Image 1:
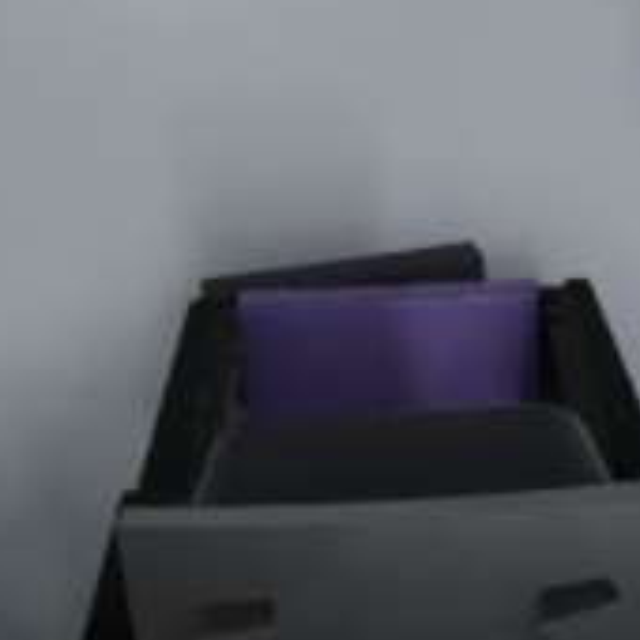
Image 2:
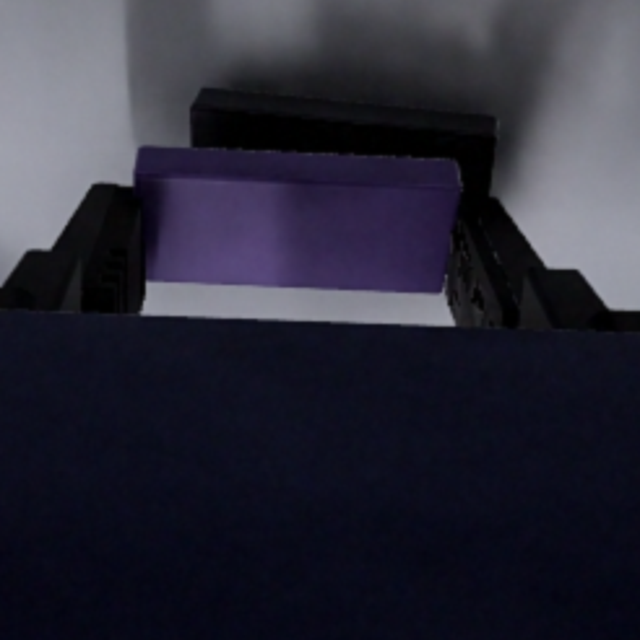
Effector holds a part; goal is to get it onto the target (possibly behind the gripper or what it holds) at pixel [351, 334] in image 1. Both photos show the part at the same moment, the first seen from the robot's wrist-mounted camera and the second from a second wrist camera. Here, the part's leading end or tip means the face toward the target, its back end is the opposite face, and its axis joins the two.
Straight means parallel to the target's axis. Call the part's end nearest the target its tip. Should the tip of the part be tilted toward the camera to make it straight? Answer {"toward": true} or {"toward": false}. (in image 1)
{"toward": true}
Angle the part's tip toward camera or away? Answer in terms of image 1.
toward
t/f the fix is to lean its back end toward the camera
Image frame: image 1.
false
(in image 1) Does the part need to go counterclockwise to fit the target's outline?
Yes
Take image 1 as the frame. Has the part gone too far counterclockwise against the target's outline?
No
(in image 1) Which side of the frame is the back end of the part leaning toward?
Left
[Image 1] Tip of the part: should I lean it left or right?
Left.
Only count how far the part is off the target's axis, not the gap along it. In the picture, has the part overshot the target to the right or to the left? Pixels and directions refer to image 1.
It has overshot to the right.
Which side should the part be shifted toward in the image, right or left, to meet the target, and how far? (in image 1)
Left, 5 mm
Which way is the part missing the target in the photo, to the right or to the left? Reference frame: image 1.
It's missing it to the right.
